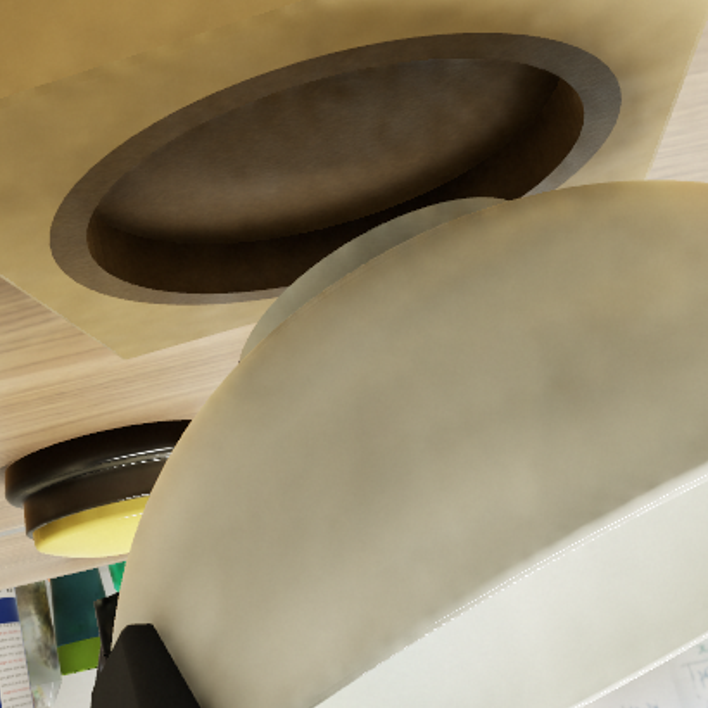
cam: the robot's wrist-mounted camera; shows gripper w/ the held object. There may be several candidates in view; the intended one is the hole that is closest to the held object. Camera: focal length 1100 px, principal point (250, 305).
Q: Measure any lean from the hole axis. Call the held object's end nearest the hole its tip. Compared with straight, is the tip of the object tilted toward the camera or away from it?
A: The tip is tilted 11° away from the camera.
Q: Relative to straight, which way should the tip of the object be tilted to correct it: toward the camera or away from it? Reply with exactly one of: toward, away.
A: toward
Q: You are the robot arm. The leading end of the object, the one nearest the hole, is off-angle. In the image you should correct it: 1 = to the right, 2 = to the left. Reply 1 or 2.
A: 1
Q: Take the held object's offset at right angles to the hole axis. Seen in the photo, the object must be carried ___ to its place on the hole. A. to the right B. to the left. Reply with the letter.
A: B
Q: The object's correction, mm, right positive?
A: -3.6 mm
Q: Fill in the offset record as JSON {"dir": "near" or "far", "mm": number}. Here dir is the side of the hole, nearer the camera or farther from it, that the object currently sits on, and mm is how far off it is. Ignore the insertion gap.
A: {"dir": "far", "mm": 22.2}
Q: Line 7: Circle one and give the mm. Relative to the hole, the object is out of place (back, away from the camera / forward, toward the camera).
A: Back, away from the camera, 22.2 mm
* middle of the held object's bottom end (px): (390, 314)
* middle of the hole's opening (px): (335, 197)
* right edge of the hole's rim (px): (583, 125)
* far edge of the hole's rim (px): (357, 270)
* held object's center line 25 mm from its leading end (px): (462, 433)
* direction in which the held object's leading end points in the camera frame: [-0.41, -0.77, 0.49]
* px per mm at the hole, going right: 6.3
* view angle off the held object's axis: 64°
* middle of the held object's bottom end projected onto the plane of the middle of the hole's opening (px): (368, 236)
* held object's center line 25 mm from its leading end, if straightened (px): (430, 453)
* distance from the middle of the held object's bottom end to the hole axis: 22.5 mm
